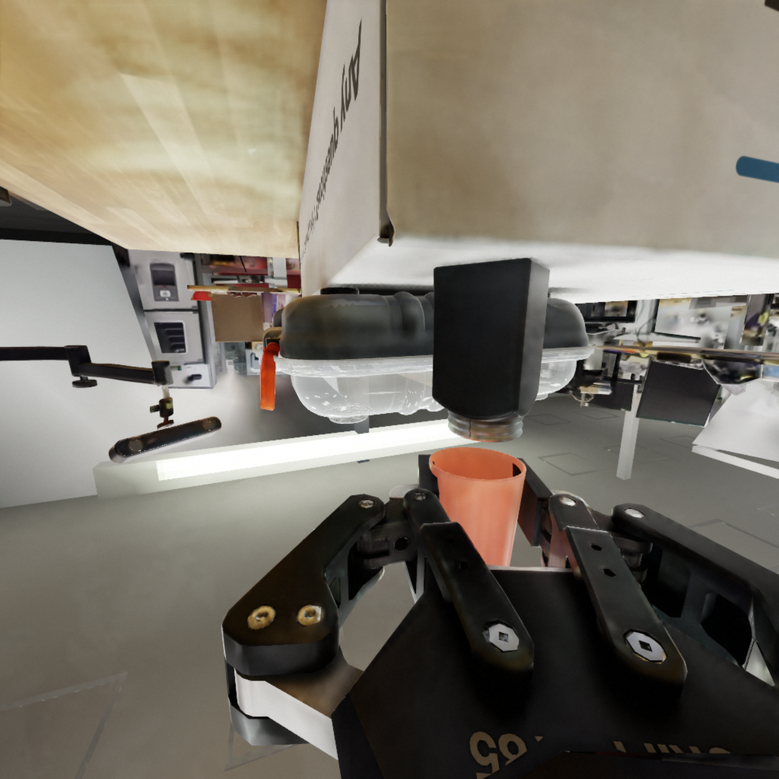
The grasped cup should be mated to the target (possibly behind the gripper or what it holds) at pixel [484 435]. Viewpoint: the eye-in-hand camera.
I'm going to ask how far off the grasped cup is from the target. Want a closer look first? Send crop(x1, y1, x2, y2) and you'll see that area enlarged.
crop(390, 410, 560, 580)
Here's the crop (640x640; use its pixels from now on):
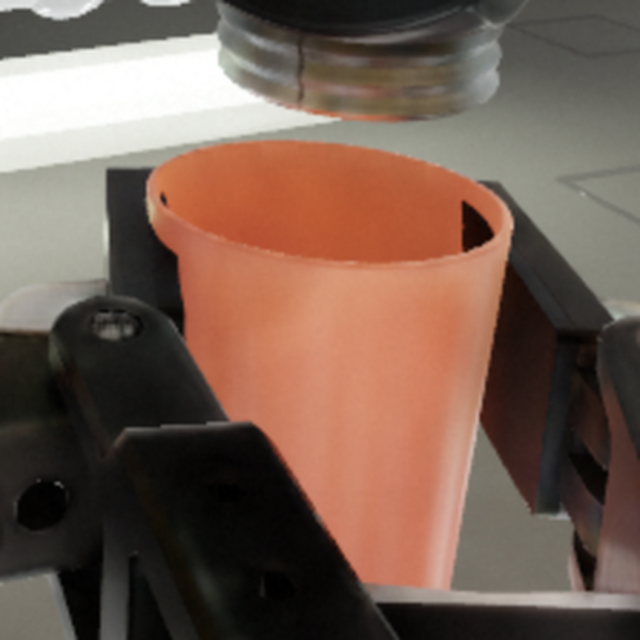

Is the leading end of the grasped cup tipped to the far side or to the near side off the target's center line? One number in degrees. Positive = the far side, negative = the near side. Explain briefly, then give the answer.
Leading end at (324, 190)
30 mm back along its center line: (314, 436)
If it were straight, that would be at (311, 425)
The difference has a component of 10.6 px to the near side
At about 4.86 px/mm, that's 10.6 / 4.86 = 2.2 mm
Its tail end leans asin(2.2 / 30) = 4° that way, so its leading end points to the far side
So: 4

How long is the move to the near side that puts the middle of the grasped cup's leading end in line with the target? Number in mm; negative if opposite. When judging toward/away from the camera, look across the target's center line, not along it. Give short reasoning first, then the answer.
Leading end at (324, 190), target at (355, 97)
Gap along the axis ≈ 10.7 mm
Pushed straight on, it lands at (328, 101)
Its miss has a component of 7.1 px to the near side
Scale that way ≈ 2.88 px/mm
Offset = 7.1 / 2.88 = 2.5 mm
So: -2.5

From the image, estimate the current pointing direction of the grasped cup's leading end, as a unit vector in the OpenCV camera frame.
[0.00, -0.99, -0.13]

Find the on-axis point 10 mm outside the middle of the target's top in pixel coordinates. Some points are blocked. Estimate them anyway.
(350, 179)

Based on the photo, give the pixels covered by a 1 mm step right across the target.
9.1

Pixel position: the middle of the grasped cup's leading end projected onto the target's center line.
(350, 184)
